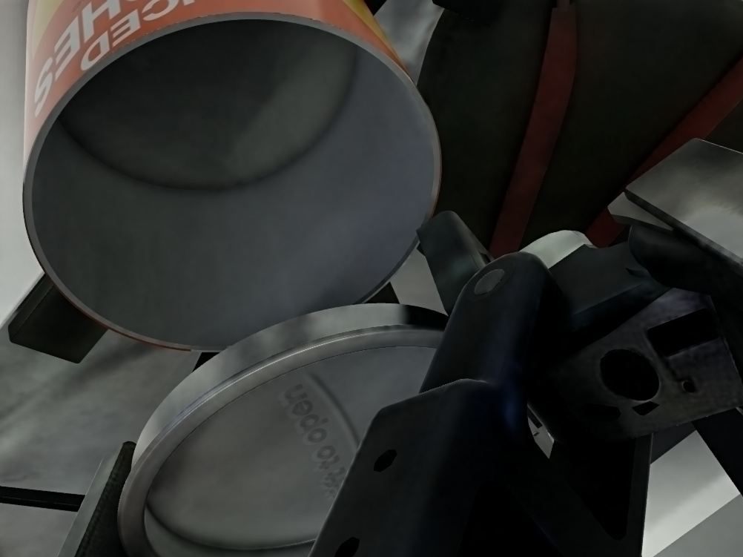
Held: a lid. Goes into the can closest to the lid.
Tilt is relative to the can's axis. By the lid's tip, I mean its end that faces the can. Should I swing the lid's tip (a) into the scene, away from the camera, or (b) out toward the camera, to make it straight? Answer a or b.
a
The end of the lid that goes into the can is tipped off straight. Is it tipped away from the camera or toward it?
toward
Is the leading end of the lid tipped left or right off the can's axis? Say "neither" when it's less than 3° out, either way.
Left
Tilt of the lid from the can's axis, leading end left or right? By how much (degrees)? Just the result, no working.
Left, 4°
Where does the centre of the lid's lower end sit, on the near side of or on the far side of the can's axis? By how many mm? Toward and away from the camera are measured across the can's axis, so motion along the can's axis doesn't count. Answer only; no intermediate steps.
Far side, 31 mm
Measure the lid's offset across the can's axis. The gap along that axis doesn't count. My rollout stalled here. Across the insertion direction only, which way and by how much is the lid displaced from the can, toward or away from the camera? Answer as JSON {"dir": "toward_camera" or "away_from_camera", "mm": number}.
{"dir": "away_from_camera", "mm": 31}
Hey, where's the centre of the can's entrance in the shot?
(245, 206)
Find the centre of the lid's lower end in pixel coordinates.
(322, 440)
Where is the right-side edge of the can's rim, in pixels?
(435, 156)
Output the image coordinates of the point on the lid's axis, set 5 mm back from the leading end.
(332, 465)
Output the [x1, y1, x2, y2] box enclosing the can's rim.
[31, 20, 434, 346]
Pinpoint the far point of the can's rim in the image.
(283, 336)
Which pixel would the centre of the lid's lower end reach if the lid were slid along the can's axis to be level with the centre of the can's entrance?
(292, 335)
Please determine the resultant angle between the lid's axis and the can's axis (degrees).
4°
